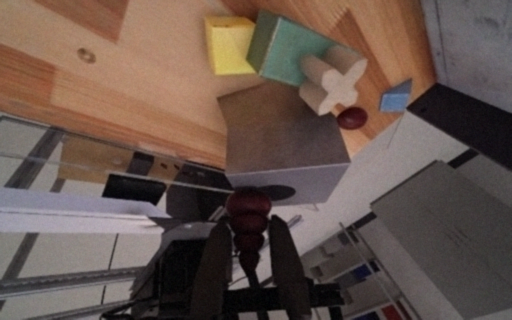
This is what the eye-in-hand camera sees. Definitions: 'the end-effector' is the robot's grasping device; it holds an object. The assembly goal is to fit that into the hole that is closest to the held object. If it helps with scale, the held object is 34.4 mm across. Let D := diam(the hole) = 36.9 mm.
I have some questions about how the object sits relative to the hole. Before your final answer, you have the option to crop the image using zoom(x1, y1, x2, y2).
zoom(170, 150, 330, 310)
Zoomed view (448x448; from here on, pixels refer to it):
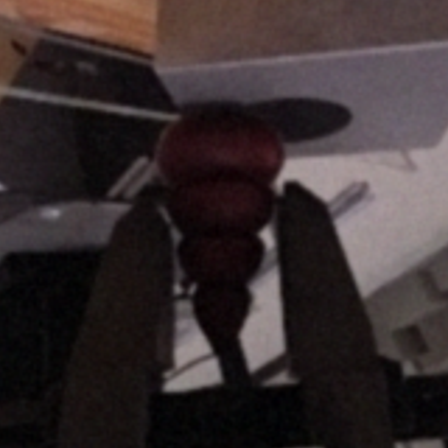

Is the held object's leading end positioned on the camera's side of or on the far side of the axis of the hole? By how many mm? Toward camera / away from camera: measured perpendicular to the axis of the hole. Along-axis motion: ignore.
Can't tell exactly from this view: probably between 8.0 mm to the camera's side and 2.0 mm to the far side. I'd look again from closer, or from another side.

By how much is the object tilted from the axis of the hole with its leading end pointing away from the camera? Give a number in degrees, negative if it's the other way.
8

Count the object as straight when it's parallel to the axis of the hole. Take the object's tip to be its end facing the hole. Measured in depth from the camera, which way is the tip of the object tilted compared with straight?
Away from the camera
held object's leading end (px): [220, 132]
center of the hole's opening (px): [286, 123]
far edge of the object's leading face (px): [224, 155]
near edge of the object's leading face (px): [215, 104]
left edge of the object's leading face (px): [165, 134]
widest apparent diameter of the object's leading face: 110 px
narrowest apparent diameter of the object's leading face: 51 px
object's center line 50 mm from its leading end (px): [221, 345]
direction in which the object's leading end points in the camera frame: [-0.03, -0.78, 0.62]
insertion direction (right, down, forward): [-0.03, -0.86, 0.51]
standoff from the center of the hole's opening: 2.8 mm
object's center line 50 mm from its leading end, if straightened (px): [223, 346]
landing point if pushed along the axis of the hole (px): [220, 122]
